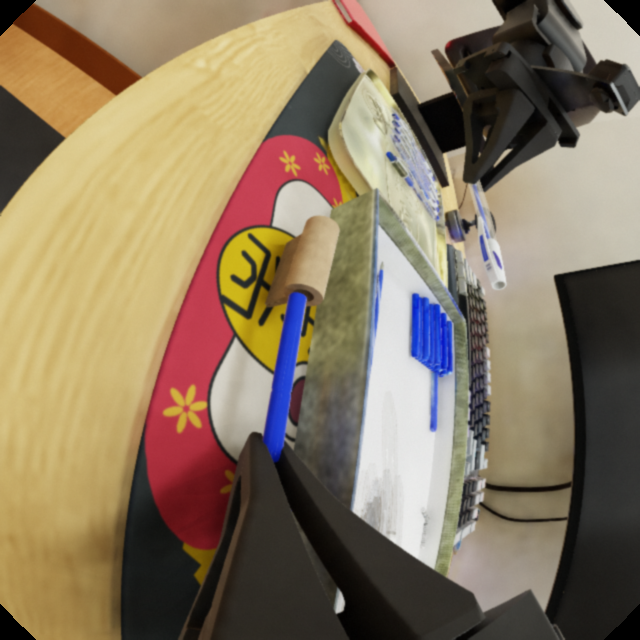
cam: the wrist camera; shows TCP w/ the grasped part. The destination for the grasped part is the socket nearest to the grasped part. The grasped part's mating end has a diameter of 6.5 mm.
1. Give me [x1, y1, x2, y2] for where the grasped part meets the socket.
[210, 260, 340, 390]
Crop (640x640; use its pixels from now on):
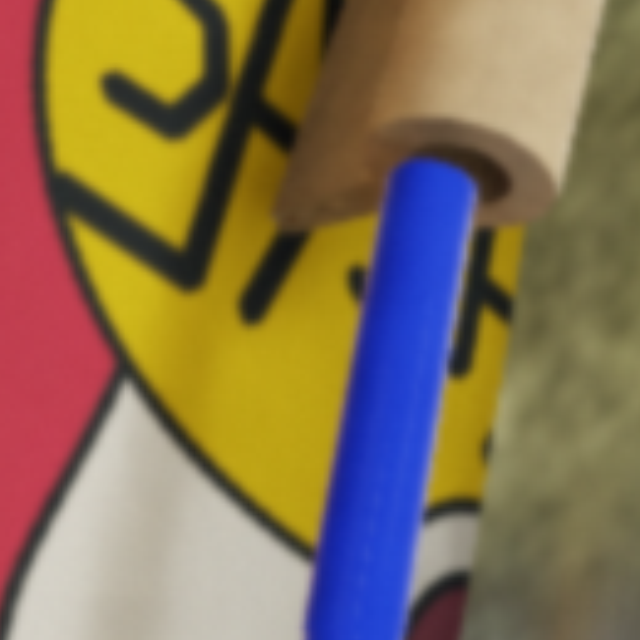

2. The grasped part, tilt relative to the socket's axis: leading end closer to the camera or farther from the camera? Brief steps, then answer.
If it were straight, the grasped part would be seen about 60° from end-on
It's seen about 63° from end-on
Its rear end leans 63 - 60 = 3° farther from the camera, so its leading end points closer to the camera
So: Closer

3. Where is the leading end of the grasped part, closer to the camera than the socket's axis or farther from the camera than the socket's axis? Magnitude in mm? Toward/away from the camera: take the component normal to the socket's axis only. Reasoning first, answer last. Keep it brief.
Leading end at [432, 180], socket at [458, 174]
Gap along the axis ≈ 2.3 mm
Pushed straight in, it lands at [439, 153]
Its miss has a component of 15.1 px closer to the camera
Scale that way ≈ 7.02 px/mm
Offset = 15.1 / 7.02 = 2.2 mm
So: 2.2 mm closer

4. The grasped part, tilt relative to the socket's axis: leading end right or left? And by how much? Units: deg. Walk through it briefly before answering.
Leading end at [432, 180]
30 mm back along its center line: [359, 591]
If it were straight, that would be at [321, 577]
The difference has a component of 40.5 px right
At about 15.64 px/mm, that's 40.5 / 15.64 = 2.6 mm
Its rear end leans asin(2.6 / 30) = 5° that way, so its leading end points left
So: 5° left
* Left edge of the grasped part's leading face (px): [387, 171]
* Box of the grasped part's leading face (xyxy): [387, 157, 476, 201]
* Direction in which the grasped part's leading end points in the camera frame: [0.13, -0.91, 0.39]
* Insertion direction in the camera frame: [0.20, -0.87, 0.45]
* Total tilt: 6°
